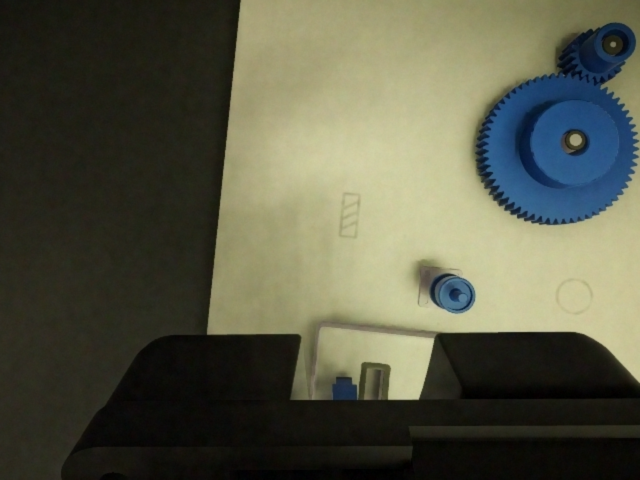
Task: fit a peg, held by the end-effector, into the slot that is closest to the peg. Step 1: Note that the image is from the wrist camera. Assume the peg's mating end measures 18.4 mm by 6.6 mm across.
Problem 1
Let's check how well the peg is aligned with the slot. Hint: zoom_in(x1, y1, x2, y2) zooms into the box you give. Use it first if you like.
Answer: zoom_in(280, 340, 400, 460)
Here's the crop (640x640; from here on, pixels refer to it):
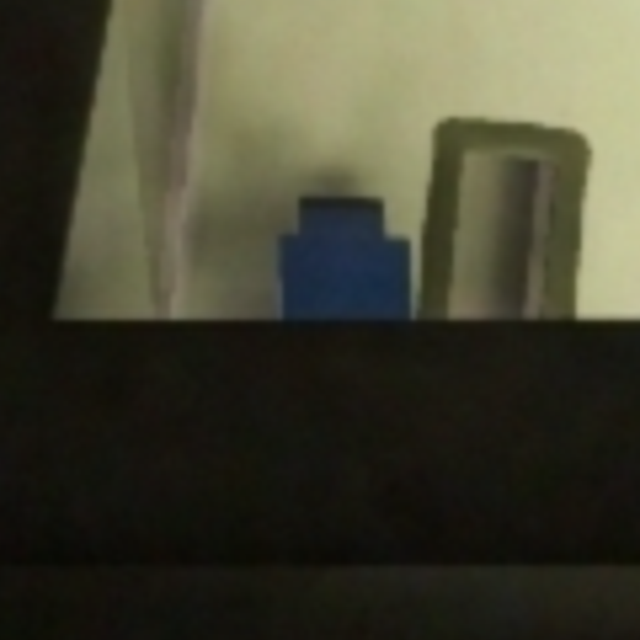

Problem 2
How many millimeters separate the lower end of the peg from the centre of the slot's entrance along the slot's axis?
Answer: 1.2 mm

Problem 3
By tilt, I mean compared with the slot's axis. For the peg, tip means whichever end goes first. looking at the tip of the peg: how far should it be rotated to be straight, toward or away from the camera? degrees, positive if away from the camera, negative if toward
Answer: +6°

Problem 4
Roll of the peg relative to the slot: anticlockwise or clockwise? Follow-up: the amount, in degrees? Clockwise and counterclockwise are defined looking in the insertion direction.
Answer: 5° anticlockwise

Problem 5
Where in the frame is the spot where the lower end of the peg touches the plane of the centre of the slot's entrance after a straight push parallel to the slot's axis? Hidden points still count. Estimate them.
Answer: [338, 305]

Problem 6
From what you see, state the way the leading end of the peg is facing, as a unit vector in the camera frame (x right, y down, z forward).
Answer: [0.03, -0.09, 1.00]

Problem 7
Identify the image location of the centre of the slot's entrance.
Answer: [498, 279]

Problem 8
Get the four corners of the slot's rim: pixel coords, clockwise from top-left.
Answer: [462, 149], [558, 160], [534, 409], [438, 397]

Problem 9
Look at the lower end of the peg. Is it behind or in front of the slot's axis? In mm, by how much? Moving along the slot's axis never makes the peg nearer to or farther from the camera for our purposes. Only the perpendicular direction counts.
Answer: 0.6 mm behind

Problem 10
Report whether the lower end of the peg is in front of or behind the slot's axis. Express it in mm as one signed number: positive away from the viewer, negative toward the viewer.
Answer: 0.6

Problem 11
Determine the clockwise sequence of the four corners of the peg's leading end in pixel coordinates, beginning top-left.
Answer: [298, 196], [382, 198], [378, 425], [295, 422]

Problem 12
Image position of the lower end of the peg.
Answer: [338, 311]
